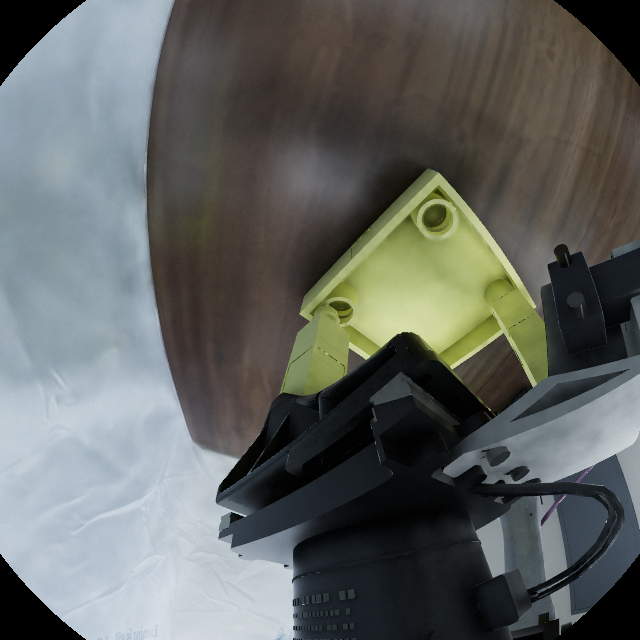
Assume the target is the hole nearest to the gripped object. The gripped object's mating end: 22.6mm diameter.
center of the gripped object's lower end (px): x=326, y=314
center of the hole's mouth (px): x=339, y=312
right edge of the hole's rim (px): x=353, y=314
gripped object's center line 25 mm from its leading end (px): x=323, y=333
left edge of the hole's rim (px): x=324, y=310
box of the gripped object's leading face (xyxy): [314, 305, 338, 324]
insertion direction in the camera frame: [0.11, -0.60, 0.79]
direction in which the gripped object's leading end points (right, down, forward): [0.13, -0.59, 0.80]
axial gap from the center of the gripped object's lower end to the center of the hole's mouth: 1 mm
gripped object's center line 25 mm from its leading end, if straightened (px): x=323, y=333
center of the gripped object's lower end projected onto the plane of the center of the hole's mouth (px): x=326, y=314
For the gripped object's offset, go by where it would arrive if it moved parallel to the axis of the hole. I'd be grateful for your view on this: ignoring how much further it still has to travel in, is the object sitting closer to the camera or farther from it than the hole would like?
farther
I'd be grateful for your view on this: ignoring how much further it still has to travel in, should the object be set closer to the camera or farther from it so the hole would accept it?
closer
